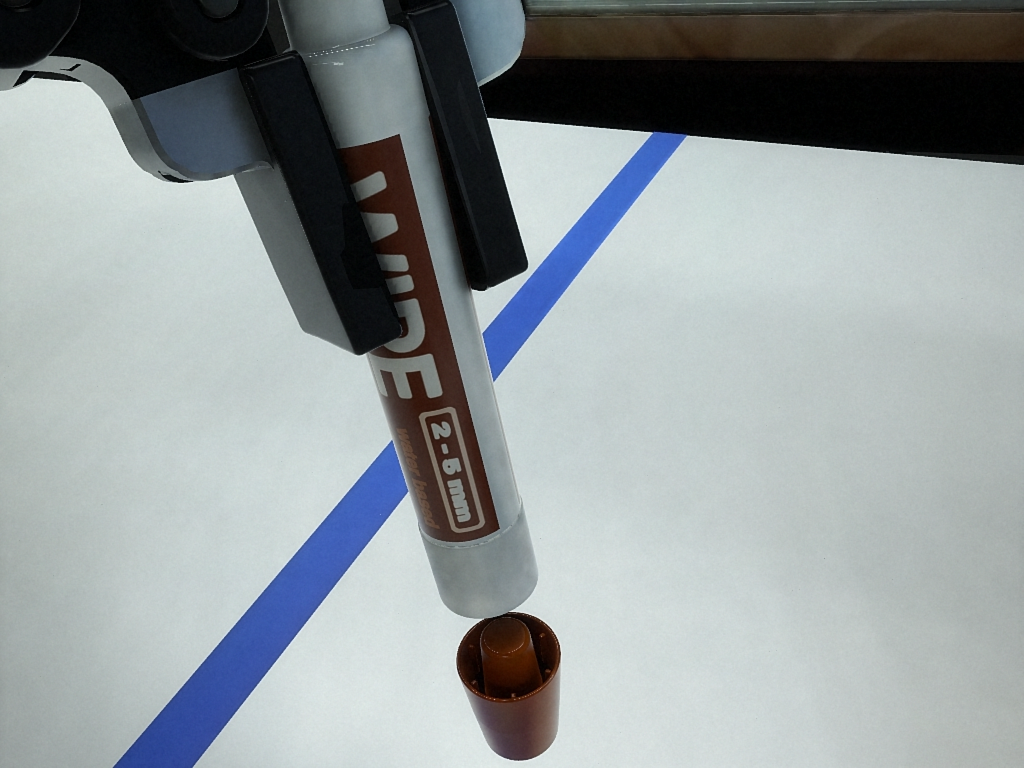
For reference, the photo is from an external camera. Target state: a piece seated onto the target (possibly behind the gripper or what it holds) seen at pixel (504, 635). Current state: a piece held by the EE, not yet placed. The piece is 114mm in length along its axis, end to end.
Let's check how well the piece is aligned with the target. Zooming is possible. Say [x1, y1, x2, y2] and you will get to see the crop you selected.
[350, 450, 620, 720]
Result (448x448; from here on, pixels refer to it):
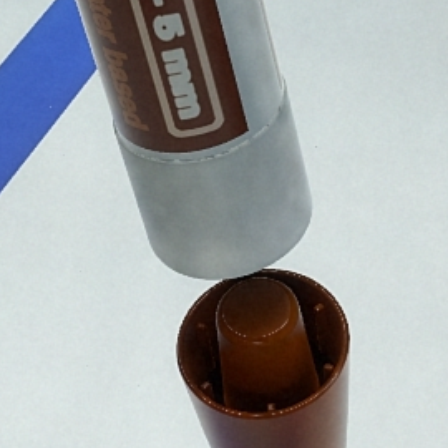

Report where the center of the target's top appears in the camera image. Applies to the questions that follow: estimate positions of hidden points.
(256, 308)

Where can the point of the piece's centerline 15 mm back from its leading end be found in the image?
(201, 110)

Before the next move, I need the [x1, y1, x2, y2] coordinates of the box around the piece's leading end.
[148, 160, 313, 281]

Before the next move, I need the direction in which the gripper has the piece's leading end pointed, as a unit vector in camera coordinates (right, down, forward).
[0.19, 0.84, 0.51]

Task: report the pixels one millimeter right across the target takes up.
9.6

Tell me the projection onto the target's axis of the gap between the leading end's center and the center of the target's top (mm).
5.9

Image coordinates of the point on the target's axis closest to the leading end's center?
(250, 272)

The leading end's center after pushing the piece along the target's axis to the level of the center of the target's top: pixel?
(237, 253)

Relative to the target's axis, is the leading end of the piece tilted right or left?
right

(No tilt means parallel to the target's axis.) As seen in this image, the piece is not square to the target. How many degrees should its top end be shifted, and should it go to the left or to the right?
3.5 degrees, to the right

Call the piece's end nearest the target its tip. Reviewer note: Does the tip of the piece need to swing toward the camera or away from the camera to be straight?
The tip needs to swing 7.5° away from the camera.

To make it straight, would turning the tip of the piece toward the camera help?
No

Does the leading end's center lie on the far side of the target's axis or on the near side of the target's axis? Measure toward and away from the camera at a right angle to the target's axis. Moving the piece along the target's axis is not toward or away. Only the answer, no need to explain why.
far side
